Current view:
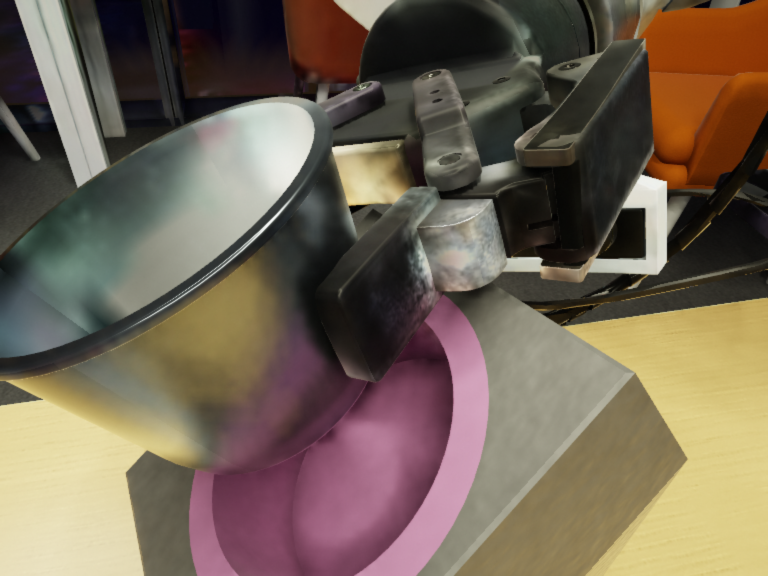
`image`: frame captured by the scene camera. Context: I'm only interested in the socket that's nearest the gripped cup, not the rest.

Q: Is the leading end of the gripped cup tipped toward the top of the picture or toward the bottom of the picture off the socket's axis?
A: down
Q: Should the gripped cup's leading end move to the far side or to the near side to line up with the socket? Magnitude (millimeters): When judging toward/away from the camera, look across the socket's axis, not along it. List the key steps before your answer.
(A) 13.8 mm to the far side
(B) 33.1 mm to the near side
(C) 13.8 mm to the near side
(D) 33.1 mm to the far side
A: Leading end at [276, 372], socket at [321, 429]
Gap along the axis ≈ 10.4 mm
Pushed straight in, it lands at [303, 390]
Its miss has a component of 35.7 px to the far side
Scale that way ≈ 2.59 px/mm
Offset = 35.7 / 2.59 = 13.8 mm
=> C
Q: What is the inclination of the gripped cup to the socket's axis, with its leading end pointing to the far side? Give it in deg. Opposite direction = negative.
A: 4
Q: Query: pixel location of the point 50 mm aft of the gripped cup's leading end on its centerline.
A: [150, 216]
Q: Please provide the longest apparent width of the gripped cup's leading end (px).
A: 237 px
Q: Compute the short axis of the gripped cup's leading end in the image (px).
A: 143 px
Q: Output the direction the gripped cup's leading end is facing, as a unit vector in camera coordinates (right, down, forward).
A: [0.38, 0.70, 0.60]
